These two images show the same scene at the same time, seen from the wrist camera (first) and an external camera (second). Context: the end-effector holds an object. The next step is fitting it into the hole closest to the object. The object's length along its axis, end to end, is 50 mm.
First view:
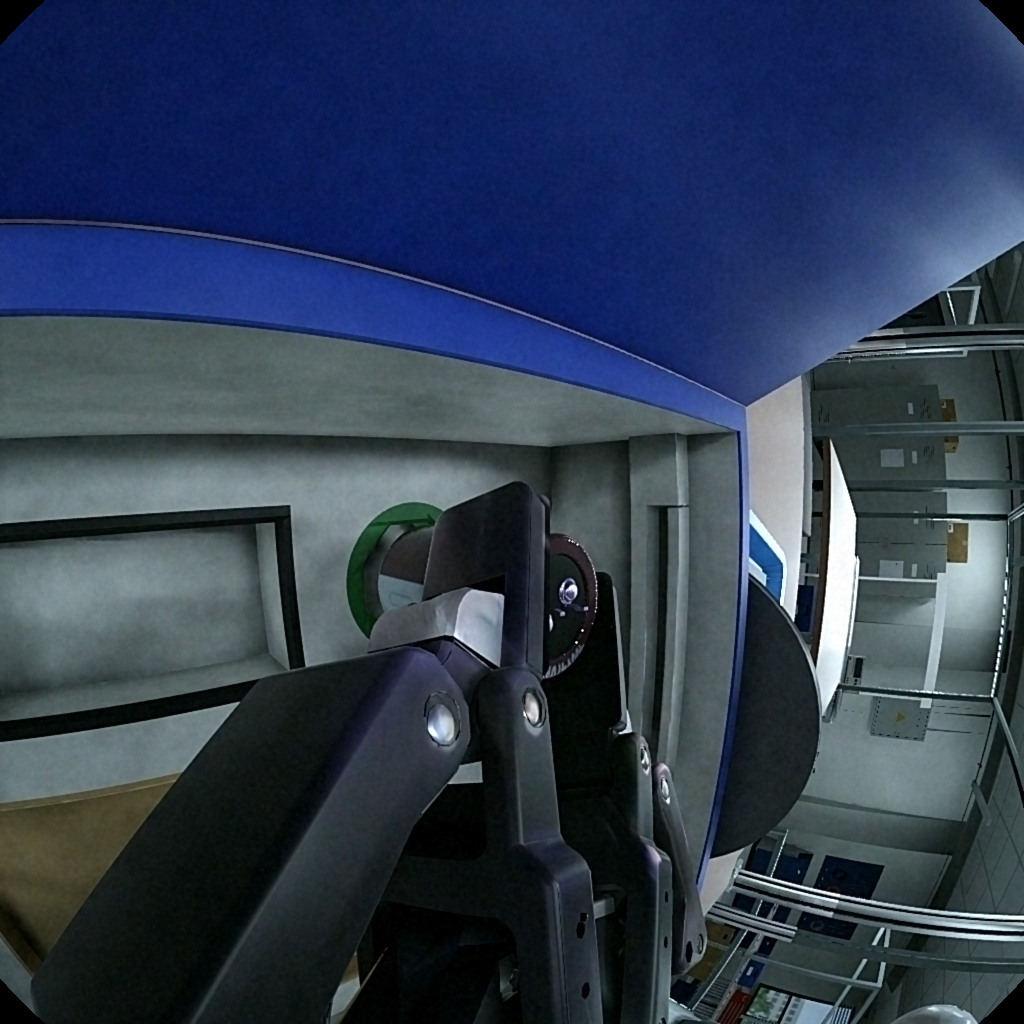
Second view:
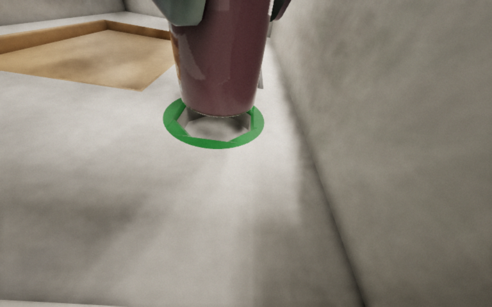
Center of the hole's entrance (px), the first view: [415, 579]

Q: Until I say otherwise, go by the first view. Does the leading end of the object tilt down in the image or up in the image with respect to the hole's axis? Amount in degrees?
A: Up, 0.5°
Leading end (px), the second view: [219, 99]
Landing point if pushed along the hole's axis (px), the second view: [219, 113]

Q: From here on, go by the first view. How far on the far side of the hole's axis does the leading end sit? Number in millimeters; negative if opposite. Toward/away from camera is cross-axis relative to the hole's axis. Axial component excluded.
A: -1.8
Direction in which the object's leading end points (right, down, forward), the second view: [-0.13, 0.69, 0.71]
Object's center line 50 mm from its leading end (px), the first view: [572, 610]

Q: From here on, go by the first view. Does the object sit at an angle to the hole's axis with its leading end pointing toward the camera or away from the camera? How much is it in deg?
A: 0.0°
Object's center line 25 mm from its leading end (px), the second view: [220, 24]
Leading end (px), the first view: [424, 580]
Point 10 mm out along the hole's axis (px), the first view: [436, 583]
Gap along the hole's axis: 6.9 mm
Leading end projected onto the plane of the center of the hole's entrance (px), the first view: [410, 577]
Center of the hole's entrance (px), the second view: [216, 114]
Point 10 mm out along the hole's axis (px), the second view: [216, 93]
